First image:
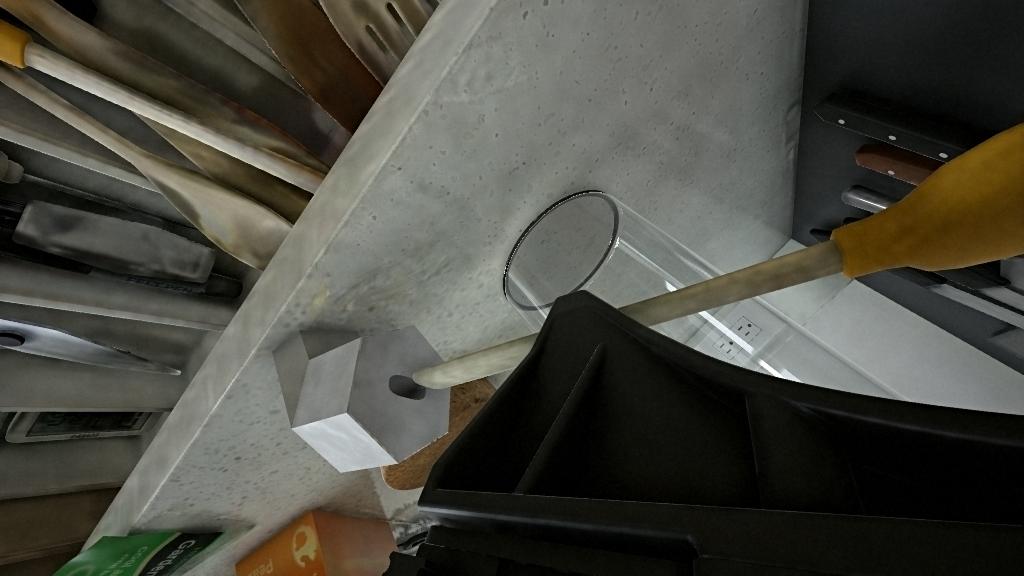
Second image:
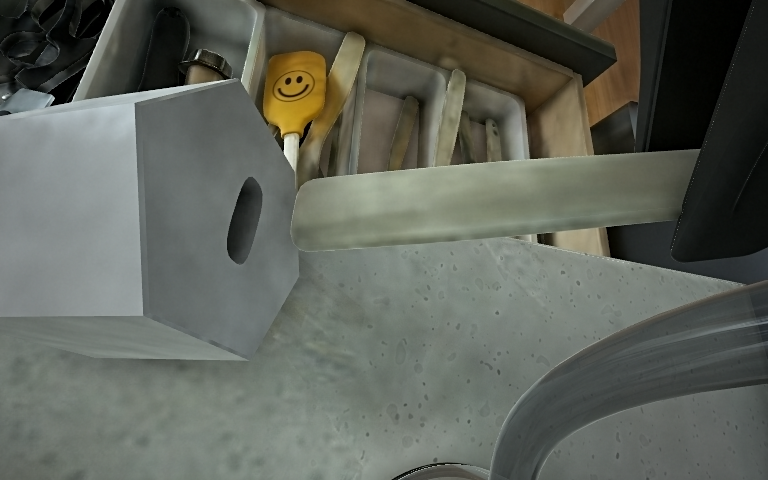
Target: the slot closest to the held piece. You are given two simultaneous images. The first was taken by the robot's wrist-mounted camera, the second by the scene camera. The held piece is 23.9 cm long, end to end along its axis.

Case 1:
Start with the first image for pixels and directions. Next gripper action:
It's lined up and straight, so guide it straight in.
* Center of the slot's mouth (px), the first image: x=408, y=387
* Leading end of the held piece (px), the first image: x=425, y=381
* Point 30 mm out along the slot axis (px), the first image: x=455, y=373
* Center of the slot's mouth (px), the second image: x=246, y=218
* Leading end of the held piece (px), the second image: x=297, y=215
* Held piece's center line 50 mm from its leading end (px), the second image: x=538, y=194
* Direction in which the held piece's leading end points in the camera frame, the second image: [-0.98, 0.07, 0.18]
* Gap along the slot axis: 12.0 mm
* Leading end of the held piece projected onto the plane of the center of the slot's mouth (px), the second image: x=247, y=218
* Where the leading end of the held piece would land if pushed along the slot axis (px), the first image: x=407, y=386
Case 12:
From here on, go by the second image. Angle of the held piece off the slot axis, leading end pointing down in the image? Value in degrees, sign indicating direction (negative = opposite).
1
